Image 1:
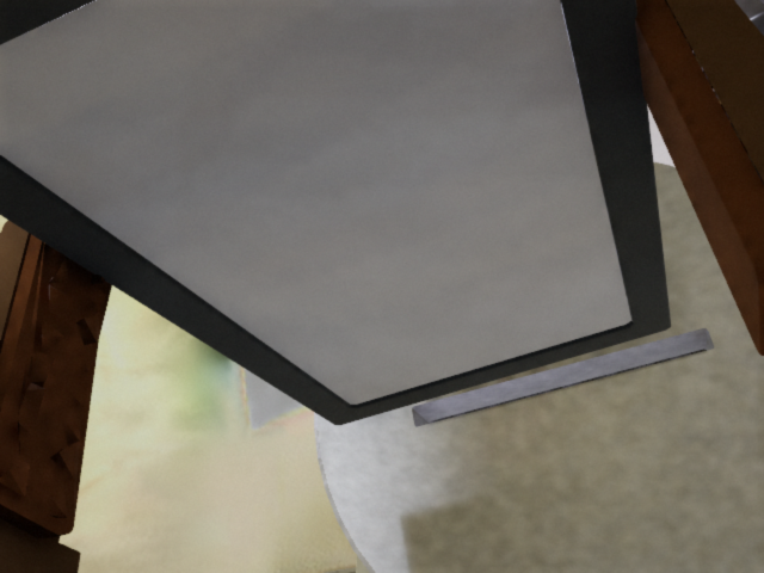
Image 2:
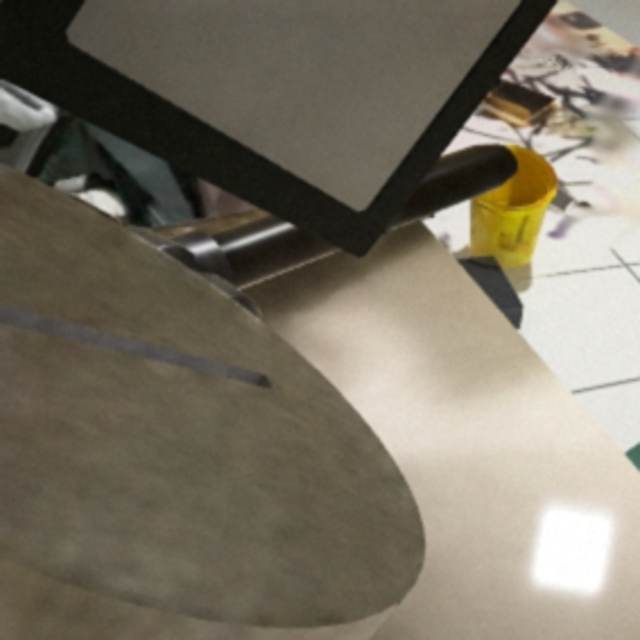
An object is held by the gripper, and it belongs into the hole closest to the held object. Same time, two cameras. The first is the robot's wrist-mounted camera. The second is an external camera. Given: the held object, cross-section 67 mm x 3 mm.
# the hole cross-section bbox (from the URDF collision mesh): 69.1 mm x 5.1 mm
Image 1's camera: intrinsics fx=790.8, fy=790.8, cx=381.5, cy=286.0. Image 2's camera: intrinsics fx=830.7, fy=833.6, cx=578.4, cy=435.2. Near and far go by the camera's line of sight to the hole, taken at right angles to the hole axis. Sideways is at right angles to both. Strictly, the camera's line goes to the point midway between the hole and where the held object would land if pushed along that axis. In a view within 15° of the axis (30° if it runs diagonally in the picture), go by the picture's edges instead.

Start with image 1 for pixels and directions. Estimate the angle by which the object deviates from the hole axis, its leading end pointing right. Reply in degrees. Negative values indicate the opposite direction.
0
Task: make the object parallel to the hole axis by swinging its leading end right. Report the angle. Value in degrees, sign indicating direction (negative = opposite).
0
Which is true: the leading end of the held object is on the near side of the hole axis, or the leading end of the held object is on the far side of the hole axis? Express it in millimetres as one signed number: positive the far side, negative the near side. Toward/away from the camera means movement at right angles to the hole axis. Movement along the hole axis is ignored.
-4.2
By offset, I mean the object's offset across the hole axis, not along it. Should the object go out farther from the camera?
Yes
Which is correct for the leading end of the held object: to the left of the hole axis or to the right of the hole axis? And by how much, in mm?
10.3 mm left
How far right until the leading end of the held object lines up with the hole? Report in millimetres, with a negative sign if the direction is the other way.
10.3
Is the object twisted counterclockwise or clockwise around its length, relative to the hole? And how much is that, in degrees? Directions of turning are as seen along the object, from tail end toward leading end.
1° counterclockwise
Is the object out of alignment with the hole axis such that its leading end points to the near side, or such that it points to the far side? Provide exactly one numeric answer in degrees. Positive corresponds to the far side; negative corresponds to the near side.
0
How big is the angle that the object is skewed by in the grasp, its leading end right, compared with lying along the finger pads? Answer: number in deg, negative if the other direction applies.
0
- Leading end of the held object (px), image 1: (493, 373)
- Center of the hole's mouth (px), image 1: (555, 379)
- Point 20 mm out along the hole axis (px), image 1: (540, 349)
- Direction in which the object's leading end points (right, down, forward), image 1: [0.35, 0.40, 0.85]
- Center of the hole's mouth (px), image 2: (117, 343)
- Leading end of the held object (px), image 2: (211, 182)
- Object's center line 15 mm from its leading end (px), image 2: (274, 93)
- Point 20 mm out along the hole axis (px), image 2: (189, 242)
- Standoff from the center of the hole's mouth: 31.8 mm
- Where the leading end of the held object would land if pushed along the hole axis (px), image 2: (86, 358)
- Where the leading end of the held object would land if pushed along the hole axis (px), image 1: (524, 417)
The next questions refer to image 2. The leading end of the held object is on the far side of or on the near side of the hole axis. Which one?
Near side
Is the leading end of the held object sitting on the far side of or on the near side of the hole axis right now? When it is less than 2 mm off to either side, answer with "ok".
Near side
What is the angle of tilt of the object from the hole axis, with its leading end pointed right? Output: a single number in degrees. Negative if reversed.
0
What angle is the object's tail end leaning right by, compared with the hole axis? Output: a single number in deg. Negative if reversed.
0
